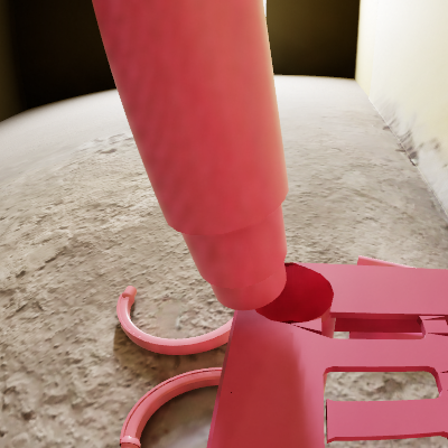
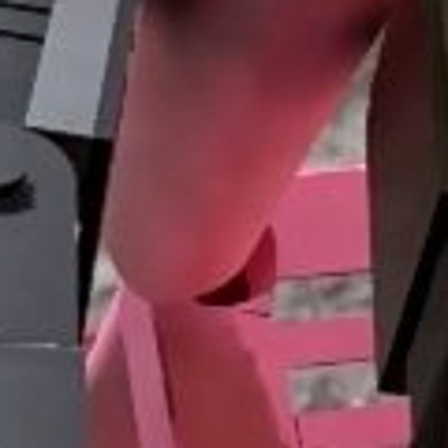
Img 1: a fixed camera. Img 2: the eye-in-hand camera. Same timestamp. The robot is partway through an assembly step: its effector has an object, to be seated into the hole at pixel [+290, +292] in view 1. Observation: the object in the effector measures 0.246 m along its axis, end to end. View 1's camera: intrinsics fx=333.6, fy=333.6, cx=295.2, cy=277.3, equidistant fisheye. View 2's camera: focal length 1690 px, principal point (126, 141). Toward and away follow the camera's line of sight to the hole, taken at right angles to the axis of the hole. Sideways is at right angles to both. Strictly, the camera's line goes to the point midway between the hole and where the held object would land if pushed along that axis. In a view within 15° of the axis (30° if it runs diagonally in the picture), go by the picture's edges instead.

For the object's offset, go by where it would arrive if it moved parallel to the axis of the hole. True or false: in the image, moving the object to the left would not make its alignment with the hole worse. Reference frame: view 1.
False
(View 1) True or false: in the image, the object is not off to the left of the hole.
False
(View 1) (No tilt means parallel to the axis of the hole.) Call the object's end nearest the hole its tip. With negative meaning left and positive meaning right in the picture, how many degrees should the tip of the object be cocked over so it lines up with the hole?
-8°
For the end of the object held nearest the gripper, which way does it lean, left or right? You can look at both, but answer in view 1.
left
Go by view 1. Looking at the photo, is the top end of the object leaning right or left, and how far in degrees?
Left, 8°
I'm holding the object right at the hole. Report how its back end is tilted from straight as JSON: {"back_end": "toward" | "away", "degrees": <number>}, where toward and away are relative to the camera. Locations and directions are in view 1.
{"back_end": "toward", "degrees": 7}
